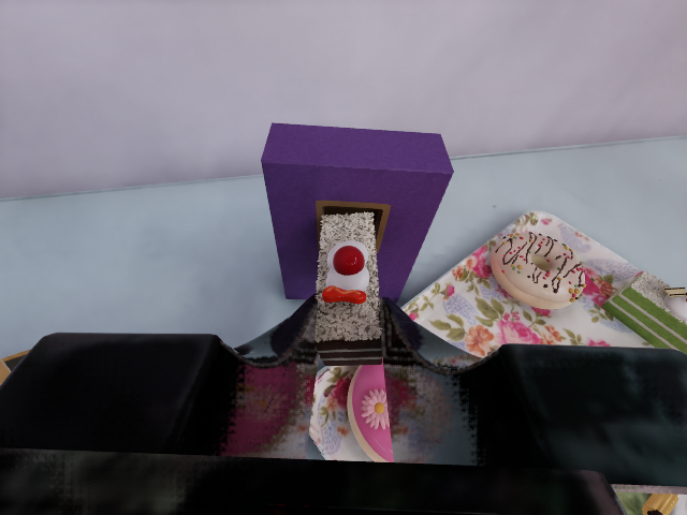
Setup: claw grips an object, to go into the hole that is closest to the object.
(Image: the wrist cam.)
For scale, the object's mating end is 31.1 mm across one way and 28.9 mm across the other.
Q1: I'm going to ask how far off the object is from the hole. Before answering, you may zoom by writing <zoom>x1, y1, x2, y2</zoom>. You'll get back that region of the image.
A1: <zoom>240, 130, 510, 400</zoom>
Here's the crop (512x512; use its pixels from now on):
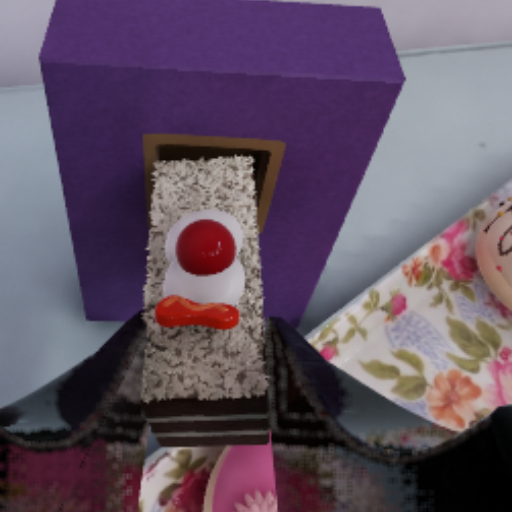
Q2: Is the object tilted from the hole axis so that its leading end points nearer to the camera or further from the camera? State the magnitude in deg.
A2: further, 1°
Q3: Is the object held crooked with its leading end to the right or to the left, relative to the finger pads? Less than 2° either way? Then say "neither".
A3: neither
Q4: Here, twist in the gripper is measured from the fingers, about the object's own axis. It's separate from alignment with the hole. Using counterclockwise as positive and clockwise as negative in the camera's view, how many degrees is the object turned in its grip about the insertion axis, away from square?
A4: +6°
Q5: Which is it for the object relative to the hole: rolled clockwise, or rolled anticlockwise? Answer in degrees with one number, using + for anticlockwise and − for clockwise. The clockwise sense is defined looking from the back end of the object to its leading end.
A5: 10
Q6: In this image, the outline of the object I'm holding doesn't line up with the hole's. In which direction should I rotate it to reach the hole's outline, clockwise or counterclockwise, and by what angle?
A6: Clockwise, 10°.
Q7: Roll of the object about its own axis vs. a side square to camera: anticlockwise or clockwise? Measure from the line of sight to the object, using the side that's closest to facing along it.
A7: anticlockwise
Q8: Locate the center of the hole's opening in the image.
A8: (209, 188)
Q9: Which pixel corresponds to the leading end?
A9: (207, 192)
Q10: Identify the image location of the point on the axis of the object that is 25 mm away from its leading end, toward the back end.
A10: (207, 257)
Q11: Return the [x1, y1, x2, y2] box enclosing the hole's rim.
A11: [155, 143, 271, 226]
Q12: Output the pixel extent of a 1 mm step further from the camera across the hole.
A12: 2.2
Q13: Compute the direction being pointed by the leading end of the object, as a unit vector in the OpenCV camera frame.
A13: [0.01, -0.78, 0.62]
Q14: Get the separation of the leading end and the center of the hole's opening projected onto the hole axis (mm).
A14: 1.4 mm
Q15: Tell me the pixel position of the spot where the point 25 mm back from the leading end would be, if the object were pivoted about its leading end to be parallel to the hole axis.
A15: (207, 258)
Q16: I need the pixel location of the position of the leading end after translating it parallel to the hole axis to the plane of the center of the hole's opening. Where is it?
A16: (207, 188)
